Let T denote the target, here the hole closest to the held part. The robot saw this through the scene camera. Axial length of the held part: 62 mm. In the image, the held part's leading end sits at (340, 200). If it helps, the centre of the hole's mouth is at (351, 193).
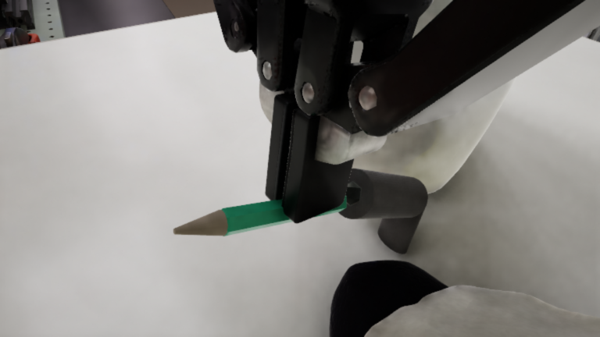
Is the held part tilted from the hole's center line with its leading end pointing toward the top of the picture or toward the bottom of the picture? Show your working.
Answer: Leading end at (340, 200)
50 mm back along its center line: (215, 223)
If it were straight, that would be at (233, 196)
The difference has a component of 29.3 px toward the bottom of the picture
At about 3.6 px/mm, that's 29.3 / 3.6 = 8.1 mm
Its tail end leans asin(8.1 / 50) = 9° that way, so its leading end points toward the top of the picture
Answer: Up
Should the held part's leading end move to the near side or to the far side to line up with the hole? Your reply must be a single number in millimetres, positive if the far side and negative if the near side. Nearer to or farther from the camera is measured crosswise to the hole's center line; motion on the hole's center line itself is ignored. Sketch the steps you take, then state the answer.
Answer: Leading end at (340, 200), hole at (351, 193)
Gap along the axis ≈ 8.1 mm
Pushed straight in, it lands at (352, 201)
Its miss has a component of 1.1 px to the near side
Scale that way ≈ 2.19 px/mm
Offset = 1.1 / 2.19 = 0.5 mm
Answer: 0.5
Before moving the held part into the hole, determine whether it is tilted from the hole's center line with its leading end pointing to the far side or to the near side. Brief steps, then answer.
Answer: If it were straight, the held part would be seen about 35° from end-on
It's seen about 47° from end-on
Its tail end leans 47 - 35 = 12° to the far side, so its leading end points to the near side
Answer: Near side
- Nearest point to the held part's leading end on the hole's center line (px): (339, 192)
